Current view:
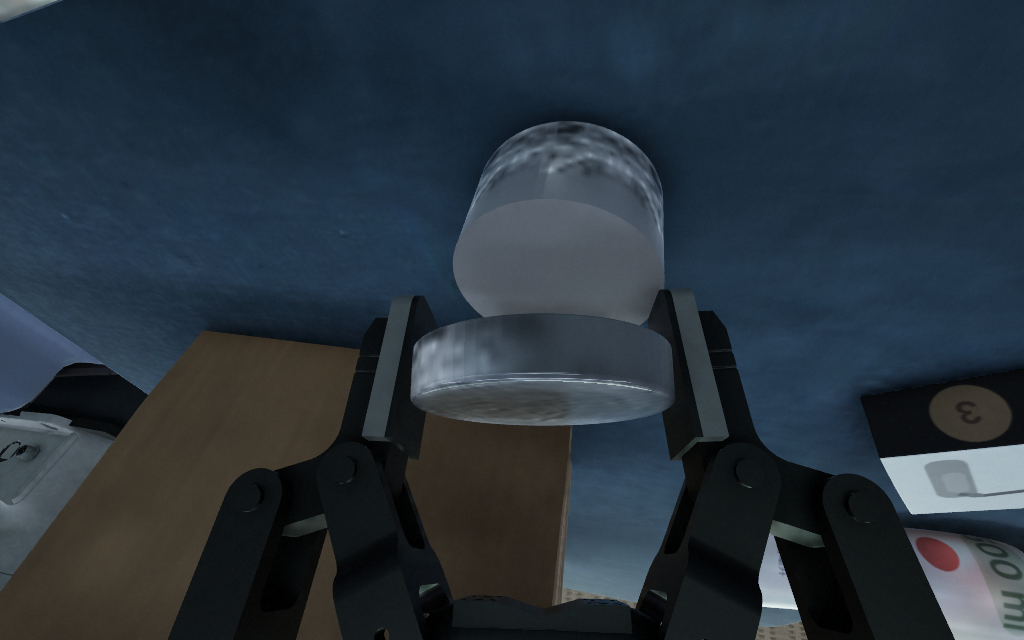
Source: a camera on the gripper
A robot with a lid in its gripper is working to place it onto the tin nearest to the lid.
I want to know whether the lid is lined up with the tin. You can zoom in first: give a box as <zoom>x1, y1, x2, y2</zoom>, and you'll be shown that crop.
<zoom>320, 120, 690, 490</zoom>
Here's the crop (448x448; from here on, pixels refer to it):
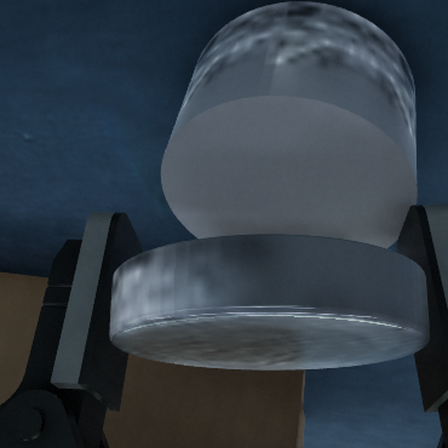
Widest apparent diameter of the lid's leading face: 313 px
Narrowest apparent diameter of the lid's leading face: 89 px
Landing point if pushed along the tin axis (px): (282,199)
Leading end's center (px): (266,288)
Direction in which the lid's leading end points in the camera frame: [0.01, -0.94, 0.35]
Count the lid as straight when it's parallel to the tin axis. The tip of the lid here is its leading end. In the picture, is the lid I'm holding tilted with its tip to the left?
Yes
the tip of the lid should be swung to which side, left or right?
right
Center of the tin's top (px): (283,199)
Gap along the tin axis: 24.7 mm
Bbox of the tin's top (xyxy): [163, 95, 417, 272]
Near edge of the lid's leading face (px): (285,233)
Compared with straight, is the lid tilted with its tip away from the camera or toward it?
It's tilted with its tip toward the camera.
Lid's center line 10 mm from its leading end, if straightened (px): (258,332)
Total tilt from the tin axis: 18.8 degrees
